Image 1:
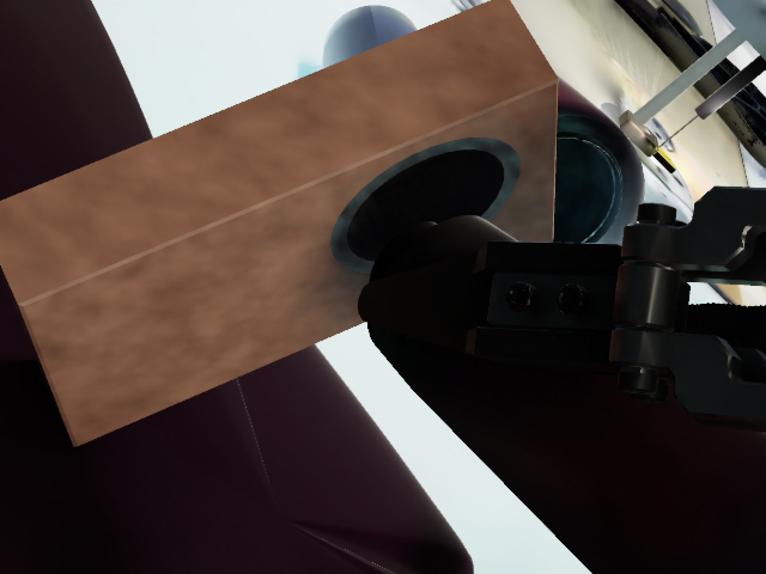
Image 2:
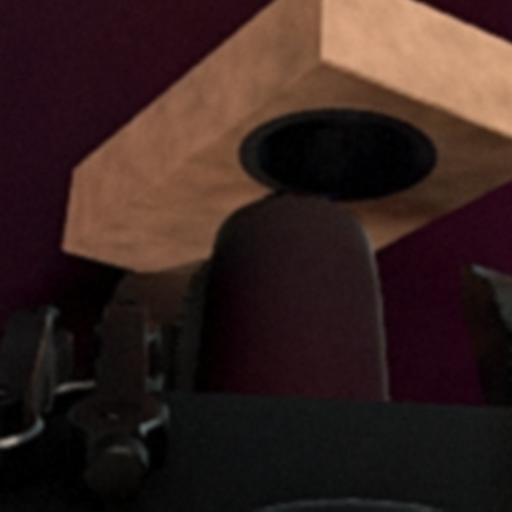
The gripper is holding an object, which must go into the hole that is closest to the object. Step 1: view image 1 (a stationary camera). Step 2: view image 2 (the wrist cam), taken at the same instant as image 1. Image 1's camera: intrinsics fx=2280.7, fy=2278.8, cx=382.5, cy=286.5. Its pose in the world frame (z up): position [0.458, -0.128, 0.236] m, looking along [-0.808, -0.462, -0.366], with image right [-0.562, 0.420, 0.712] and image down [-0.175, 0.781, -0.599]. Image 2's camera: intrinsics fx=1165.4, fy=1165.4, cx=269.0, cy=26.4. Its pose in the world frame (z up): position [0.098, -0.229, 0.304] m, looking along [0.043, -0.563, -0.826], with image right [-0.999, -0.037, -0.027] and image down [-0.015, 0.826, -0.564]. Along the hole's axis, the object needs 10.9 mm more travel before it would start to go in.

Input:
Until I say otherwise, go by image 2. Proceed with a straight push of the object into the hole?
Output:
Not yet. Swing the object's rear end 18 degrees away from the camera, pivoting on its leading end. Move the object 8.6 mm right and 5.7 mm towards the camera. Then push it straight in.
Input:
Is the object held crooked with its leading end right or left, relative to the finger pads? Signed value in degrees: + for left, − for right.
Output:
0
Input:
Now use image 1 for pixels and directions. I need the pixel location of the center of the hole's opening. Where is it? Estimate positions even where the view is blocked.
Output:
(426, 206)
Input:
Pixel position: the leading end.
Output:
(404, 259)
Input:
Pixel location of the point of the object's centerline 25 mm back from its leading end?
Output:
(487, 334)
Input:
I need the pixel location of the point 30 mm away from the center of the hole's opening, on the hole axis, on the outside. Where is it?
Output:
(493, 327)
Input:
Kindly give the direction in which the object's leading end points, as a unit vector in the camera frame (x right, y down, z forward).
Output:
[-0.61, -0.56, 0.55]
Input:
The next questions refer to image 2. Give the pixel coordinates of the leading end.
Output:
(294, 217)
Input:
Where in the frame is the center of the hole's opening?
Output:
(337, 158)
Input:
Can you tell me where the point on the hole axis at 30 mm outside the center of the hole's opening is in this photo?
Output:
(336, 296)
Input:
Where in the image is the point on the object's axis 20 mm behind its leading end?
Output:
(291, 294)
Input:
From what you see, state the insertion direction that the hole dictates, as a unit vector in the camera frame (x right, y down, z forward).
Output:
[0.04, -0.83, 0.56]
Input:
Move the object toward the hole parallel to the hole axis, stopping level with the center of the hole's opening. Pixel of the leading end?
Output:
(296, 170)
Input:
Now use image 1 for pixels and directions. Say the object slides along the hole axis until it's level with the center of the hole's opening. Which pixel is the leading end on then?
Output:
(380, 215)
